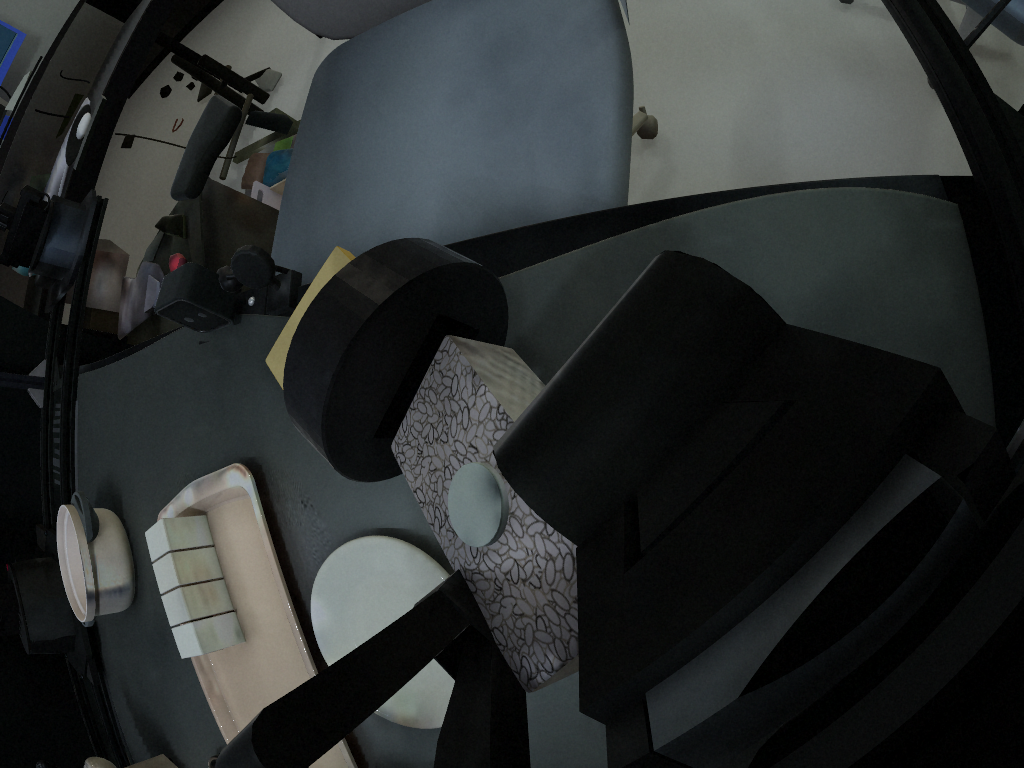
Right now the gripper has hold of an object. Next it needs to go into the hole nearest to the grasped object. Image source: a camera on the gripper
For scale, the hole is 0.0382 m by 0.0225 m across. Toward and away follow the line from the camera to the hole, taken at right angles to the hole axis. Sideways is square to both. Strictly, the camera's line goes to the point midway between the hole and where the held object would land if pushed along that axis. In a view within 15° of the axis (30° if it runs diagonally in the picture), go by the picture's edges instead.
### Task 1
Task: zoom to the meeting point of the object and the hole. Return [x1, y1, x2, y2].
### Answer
[280, 200, 740, 660]
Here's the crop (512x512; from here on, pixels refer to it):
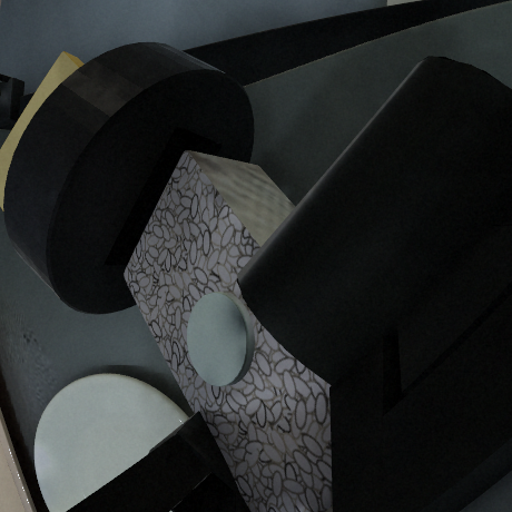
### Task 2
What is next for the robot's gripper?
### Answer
Swing the object's rear end 15 degrees up in the image and 15 degrees away from the camera, pivoting on its leading end. Twist it 12 degrees clockwise, as seen from its rear end. Shift the object 2.9 mm away from the camera. Then slide it straight in.
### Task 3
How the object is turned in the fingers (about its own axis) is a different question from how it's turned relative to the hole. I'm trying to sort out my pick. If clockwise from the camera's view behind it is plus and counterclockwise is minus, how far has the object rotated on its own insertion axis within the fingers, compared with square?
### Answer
-14°
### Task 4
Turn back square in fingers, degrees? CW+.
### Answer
+14°
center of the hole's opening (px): (164, 202)
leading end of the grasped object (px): (187, 219)
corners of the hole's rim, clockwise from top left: (176, 125), (222, 144), (156, 265), (103, 265)
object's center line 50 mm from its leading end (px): (300, 385)
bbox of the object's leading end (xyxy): [121, 146, 257, 277]
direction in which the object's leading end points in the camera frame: [-0.49, -0.60, 0.63]
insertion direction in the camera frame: [-0.76, -0.51, 0.40]
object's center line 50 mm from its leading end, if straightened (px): (361, 343)
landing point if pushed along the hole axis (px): (159, 198)
